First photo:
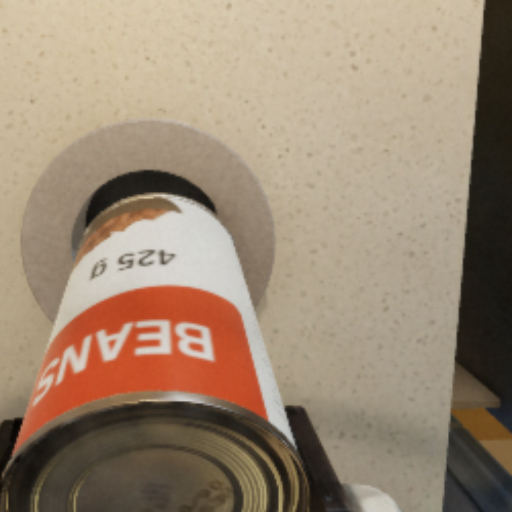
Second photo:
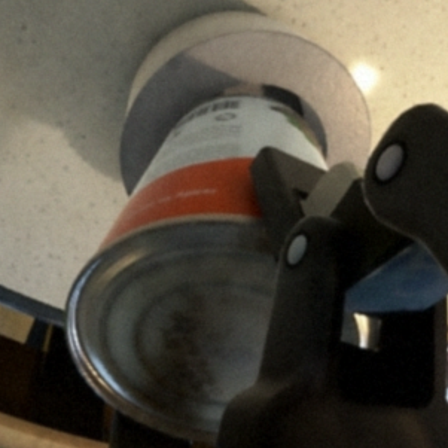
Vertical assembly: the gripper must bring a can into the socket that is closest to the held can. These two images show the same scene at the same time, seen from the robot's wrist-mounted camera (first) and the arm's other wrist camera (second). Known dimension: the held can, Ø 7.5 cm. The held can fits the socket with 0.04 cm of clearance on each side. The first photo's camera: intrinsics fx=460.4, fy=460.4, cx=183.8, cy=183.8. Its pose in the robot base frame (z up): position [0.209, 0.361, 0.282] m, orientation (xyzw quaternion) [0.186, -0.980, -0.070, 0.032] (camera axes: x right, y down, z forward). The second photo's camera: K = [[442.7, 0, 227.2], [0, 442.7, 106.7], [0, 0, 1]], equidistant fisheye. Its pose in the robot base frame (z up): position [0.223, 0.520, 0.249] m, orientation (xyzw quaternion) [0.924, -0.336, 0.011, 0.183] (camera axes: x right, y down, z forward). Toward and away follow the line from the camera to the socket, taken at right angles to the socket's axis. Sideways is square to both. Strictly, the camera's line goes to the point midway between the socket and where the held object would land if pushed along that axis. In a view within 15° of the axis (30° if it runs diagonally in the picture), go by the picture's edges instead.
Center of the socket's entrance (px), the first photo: [149, 247]
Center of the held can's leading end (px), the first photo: [157, 267]
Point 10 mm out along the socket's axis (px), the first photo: [148, 253]
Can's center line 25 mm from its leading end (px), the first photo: [157, 299]
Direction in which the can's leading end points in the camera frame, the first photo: [-0.05, -0.37, 0.93]
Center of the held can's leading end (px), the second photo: [241, 175]
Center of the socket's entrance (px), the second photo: [251, 160]
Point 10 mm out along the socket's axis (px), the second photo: [256, 170]
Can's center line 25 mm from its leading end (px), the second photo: [238, 199]
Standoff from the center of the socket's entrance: 12.5 mm
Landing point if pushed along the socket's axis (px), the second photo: [236, 162]
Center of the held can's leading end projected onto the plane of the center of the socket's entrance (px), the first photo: [158, 259]
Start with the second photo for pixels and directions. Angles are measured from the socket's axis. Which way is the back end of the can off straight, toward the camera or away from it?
Toward the camera, by 9.6°.
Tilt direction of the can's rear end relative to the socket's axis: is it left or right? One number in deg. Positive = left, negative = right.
9.1
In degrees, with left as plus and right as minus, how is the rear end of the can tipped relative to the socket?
+9.1°
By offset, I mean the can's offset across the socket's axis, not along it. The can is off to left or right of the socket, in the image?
Left
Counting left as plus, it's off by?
7.1 mm
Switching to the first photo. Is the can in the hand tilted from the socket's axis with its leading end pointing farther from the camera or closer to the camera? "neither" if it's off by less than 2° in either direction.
Closer
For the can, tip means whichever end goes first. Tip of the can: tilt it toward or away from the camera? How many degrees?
Away, 13.0°
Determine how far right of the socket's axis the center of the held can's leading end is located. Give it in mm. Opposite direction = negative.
4.8
